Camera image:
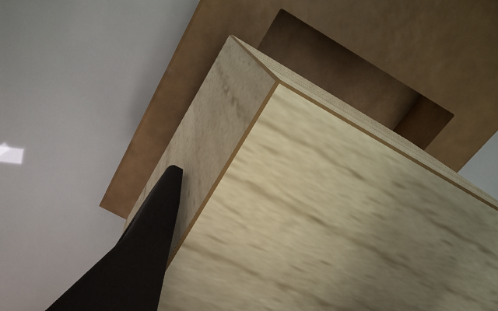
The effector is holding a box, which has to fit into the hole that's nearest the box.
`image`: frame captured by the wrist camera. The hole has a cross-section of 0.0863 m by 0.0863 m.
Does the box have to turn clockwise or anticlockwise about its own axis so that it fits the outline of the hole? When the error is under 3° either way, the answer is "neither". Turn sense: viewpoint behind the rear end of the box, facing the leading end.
neither
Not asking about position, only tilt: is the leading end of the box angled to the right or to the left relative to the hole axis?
left
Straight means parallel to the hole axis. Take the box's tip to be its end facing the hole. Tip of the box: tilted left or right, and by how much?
Left by 13°
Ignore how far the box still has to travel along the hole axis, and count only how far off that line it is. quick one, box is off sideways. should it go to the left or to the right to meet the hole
to the right
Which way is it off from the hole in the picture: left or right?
Left
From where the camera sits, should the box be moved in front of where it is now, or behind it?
in front
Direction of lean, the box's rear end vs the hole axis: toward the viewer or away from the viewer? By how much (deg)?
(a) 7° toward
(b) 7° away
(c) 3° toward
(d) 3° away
a
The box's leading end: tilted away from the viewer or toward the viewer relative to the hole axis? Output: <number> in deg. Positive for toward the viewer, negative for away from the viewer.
-7
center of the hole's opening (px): [312, 144]
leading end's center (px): [268, 182]
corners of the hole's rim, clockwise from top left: [280, 7], [455, 115], [336, 248], [186, 169]
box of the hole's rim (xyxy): [186, 7, 455, 248]
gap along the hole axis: 30 mm
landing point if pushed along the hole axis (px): [271, 148]
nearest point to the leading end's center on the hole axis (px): [315, 177]
